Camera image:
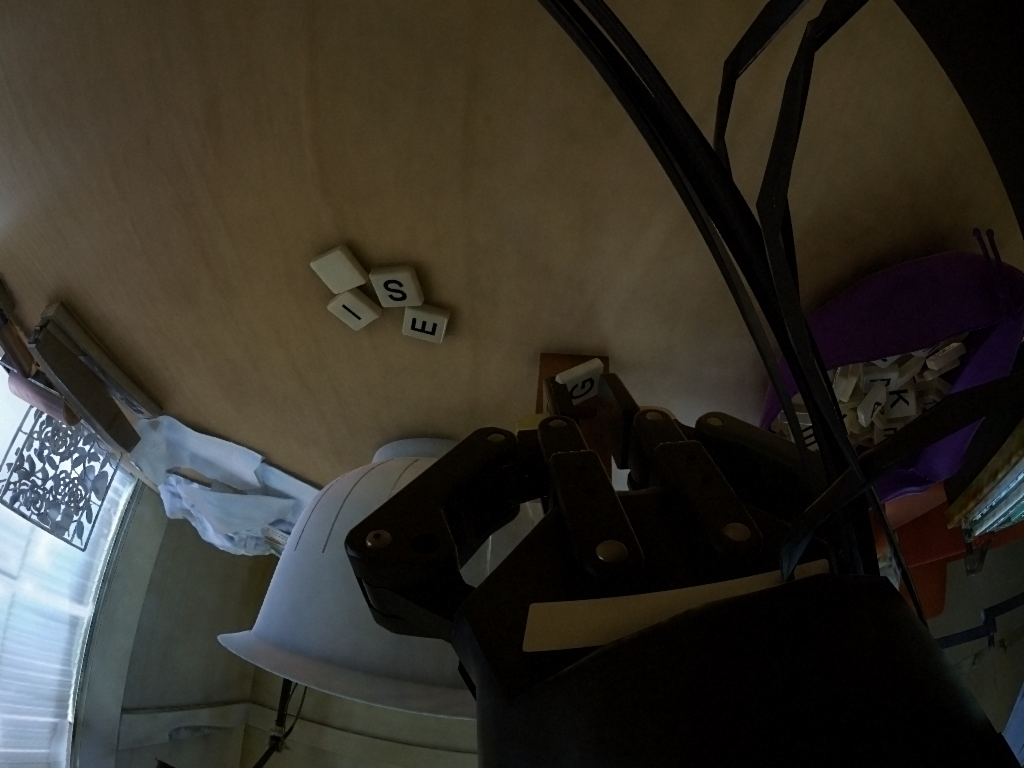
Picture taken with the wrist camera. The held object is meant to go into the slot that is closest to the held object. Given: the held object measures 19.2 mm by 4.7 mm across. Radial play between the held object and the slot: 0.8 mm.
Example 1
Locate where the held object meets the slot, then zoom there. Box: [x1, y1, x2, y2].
[520, 360, 620, 460]
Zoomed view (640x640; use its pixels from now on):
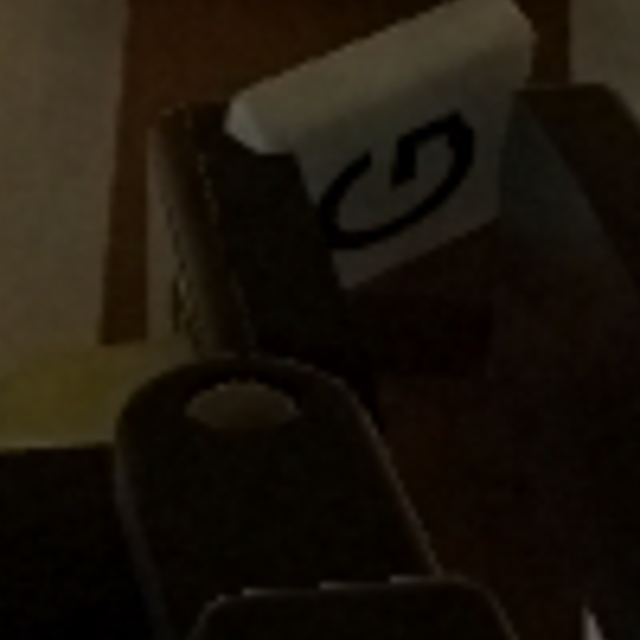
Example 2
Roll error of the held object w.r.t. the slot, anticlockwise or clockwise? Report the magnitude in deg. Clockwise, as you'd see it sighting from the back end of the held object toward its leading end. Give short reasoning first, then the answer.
Across its leading end, its midline runs from (232, 312) to (489, 194)
Matched to the slot, that would run from (212, 244) to (513, 260)
So it's rolled about 32° anticlockwise
Answer: anticlockwise, 32 degrees
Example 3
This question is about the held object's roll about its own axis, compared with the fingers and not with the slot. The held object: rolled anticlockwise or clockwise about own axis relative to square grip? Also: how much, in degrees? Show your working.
Across its leading end, its midline runs from (232, 312) to (489, 194)
Square in the fingers, that would run from (213, 264) to (511, 240)
So it's rolled about 23° anticlockwise
Answer: anticlockwise, 23 degrees
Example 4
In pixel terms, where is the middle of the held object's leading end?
(363, 252)
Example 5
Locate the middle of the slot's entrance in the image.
(345, 331)
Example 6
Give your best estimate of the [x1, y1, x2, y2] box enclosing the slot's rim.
[185, 282, 501, 381]
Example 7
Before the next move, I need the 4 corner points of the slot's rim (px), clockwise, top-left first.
(191, 282), (501, 300), (501, 381), (185, 362)
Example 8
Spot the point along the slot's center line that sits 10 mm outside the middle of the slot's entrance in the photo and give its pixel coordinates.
(357, 244)
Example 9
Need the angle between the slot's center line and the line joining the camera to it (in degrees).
33 degrees
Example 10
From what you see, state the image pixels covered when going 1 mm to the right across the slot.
15.1
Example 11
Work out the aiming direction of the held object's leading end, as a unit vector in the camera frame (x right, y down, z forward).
[0.05, 0.61, 0.79]
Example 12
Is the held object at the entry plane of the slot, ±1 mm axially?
no
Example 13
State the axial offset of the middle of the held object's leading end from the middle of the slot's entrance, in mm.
9.3 mm
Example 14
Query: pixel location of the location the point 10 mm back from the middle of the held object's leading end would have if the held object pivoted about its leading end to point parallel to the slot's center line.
(376, 158)
